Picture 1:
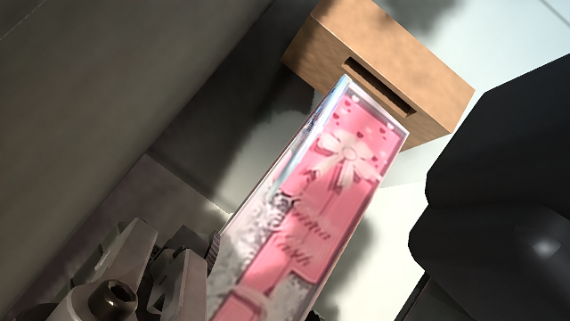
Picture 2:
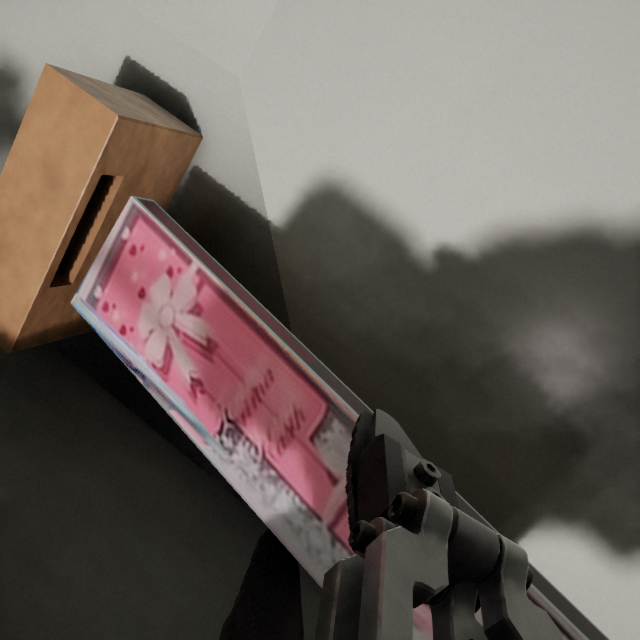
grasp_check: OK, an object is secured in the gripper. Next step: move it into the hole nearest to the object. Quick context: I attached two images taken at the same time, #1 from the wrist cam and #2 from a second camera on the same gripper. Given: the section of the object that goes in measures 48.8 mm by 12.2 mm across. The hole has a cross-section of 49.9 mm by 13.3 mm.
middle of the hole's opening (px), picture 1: (378, 88)
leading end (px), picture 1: (372, 107)
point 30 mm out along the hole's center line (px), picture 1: (353, 127)
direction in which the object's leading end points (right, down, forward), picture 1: [0.53, -0.69, 0.49]
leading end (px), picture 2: (110, 251)
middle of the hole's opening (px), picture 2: (86, 232)
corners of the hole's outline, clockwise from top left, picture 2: (101, 174), (124, 176), (72, 284), (48, 287)
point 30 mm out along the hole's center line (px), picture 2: (144, 278)
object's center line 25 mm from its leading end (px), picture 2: (152, 294)
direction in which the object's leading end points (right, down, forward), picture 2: [-0.69, -0.65, 0.31]
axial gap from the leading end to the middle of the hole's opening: 15.2 mm
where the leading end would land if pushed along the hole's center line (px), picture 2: (81, 228)
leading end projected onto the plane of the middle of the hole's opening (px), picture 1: (384, 88)

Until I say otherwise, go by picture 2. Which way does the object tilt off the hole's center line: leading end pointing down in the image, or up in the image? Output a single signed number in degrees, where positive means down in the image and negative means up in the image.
-7

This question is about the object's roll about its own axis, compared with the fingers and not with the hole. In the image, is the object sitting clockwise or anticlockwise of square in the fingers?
clockwise

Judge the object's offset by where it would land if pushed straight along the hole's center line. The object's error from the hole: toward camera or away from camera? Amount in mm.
Toward camera, 4.4 mm.

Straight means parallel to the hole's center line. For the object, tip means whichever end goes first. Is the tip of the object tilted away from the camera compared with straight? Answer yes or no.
yes

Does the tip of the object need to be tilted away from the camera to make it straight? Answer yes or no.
no

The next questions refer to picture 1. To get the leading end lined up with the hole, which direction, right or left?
left
